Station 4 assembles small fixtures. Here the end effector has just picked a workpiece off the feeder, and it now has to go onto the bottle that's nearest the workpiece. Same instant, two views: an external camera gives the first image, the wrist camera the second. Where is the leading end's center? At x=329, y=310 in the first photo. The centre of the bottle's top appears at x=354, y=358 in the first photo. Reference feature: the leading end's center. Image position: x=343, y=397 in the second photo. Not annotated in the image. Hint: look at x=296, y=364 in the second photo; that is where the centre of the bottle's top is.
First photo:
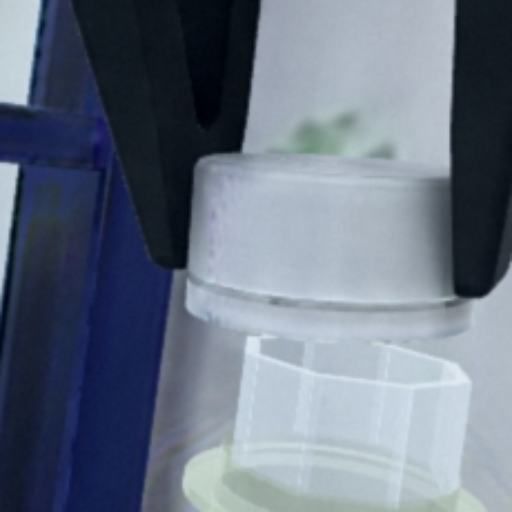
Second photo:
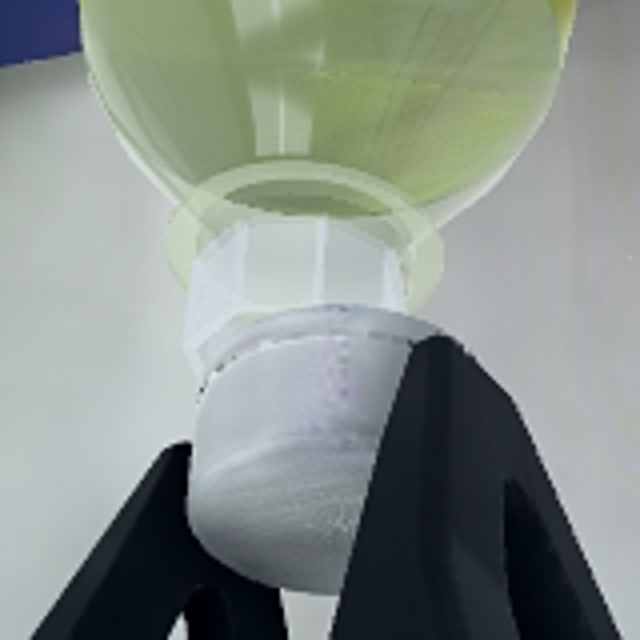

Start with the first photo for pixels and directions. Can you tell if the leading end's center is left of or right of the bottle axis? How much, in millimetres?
Left, 3 mm
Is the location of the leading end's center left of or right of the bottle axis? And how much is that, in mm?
Left, 3 mm
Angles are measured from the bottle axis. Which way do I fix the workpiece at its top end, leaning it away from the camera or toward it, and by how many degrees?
Away from the camera, 3°
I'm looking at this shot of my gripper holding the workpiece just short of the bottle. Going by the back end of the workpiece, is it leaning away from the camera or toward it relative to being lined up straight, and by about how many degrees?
Toward the camera, 3°
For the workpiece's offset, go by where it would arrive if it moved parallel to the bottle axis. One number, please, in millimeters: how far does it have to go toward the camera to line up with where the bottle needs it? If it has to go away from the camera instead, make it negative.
+4 mm
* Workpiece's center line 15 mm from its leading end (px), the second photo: x=339, y=520
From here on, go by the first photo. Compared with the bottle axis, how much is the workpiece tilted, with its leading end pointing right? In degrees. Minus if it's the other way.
4
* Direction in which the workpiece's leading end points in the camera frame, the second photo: [0.04, -0.75, 0.66]
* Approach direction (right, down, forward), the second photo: [0.04, -0.81, 0.59]
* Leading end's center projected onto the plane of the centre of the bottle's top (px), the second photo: x=345, y=366
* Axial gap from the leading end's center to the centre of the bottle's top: 4 mm
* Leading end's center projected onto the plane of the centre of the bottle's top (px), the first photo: x=324, y=346
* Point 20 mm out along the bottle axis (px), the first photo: x=380, y=168
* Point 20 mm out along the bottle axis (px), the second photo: x=285, y=533
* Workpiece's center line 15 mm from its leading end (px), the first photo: x=337, y=172
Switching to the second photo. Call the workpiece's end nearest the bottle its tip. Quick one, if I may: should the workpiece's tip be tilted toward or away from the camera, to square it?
Toward
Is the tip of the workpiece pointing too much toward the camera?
No
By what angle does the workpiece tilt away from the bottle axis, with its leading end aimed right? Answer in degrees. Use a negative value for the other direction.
0
